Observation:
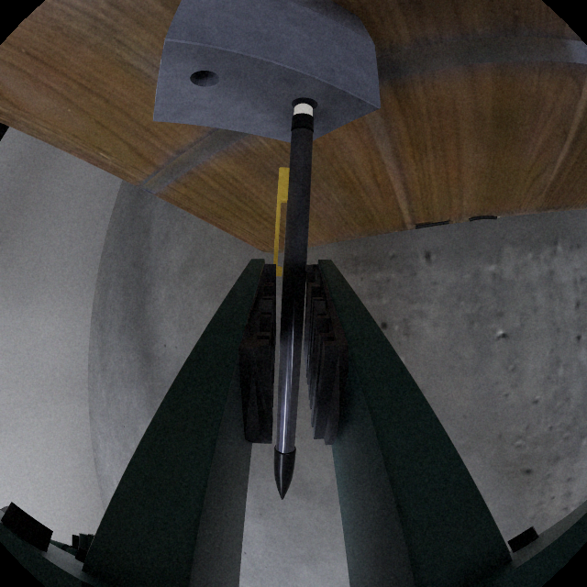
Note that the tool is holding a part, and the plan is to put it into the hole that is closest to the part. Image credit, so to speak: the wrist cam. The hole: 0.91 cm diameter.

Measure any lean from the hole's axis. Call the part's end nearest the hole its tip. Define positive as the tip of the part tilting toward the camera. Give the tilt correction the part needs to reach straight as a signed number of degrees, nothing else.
3

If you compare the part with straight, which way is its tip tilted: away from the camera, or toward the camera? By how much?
Away from the camera, 3 degrees

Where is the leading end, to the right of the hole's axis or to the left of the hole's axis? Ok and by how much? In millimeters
0 mm
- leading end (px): (303, 107)
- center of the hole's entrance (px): (304, 104)
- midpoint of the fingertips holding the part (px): (290, 298)
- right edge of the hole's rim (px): (317, 105)
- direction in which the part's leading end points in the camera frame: [0.05, -0.99, -0.11]
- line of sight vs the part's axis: 56°
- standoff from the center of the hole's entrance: 2 mm
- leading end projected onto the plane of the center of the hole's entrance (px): (303, 101)
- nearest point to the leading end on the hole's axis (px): (304, 109)
